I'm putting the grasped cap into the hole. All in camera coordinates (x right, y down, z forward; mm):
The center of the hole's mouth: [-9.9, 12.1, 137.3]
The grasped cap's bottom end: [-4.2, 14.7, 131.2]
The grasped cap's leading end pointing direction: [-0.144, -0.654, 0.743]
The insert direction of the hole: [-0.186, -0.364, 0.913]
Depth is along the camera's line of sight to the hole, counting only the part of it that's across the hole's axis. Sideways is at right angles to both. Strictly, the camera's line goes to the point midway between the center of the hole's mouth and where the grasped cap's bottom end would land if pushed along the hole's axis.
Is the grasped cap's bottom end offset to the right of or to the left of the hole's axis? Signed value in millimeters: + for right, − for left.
4.2
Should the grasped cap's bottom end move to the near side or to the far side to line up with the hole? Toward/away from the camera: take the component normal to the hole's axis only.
near side
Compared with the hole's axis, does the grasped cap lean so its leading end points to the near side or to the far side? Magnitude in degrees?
18.5° to the near side
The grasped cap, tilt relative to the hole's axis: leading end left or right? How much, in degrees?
6.3° right
